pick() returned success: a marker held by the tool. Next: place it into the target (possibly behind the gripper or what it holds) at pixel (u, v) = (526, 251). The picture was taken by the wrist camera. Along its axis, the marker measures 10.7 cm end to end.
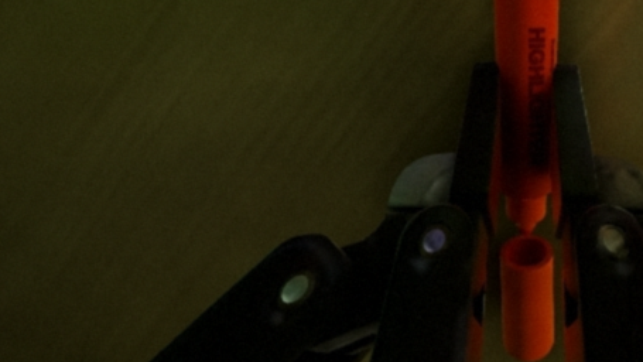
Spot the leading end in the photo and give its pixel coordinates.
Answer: [525, 237]
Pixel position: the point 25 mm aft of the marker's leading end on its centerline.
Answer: [526, 160]
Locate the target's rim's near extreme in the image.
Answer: [526, 266]
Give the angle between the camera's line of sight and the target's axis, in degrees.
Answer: 55
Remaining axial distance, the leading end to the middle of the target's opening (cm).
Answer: 0.40 cm
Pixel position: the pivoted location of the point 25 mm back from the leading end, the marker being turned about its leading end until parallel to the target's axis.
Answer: [524, 156]
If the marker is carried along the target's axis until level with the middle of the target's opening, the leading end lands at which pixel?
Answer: [526, 250]
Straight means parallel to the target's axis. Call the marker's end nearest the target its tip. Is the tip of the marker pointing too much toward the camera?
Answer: No
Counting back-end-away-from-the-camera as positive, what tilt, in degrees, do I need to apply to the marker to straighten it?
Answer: 7 degrees
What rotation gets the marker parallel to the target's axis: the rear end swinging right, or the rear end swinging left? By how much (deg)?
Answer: 1 degree left
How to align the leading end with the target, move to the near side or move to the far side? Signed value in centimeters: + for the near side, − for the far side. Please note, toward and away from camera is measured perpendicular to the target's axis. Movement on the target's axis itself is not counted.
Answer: 0.04
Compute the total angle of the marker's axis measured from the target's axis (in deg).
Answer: 7
